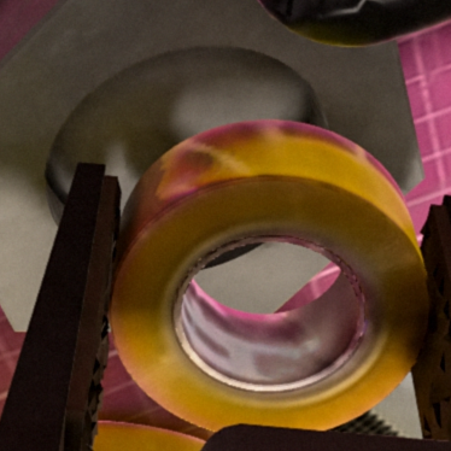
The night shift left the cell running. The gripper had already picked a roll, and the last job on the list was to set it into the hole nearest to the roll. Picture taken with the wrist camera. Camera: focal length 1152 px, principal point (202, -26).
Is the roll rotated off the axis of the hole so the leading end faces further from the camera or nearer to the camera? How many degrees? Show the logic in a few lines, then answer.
If it were straight, the roll would be seen about 47° from end-on
It's seen about 36° from end-on
Its back end leans 47 - 36 = 11° nearer to the camera, so its leading end points further from the camera
=> further, 11 degrees

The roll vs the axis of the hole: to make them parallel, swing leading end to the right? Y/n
no

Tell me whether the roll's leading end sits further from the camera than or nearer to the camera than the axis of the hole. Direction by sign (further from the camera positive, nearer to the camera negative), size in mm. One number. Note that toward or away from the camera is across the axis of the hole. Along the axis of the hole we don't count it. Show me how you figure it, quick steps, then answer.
Leading end at (265, 247), hole at (190, 166)
Gap along the axis ≈ 18.1 mm
Pushed straight in, it lands at (234, 170)
Its miss has a component of 19.3 px further from the camera
Scale that way ≈ 4.55 px/mm
Offset = 19.3 / 4.55 = 4.2 mm
=> +4.2

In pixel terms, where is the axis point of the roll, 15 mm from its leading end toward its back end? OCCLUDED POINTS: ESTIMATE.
(269, 312)

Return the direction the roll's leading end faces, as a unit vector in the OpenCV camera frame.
[0.01, -0.38, 0.92]

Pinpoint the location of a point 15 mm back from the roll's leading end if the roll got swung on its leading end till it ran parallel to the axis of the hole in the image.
(294, 322)

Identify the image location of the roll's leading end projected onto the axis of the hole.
(217, 244)
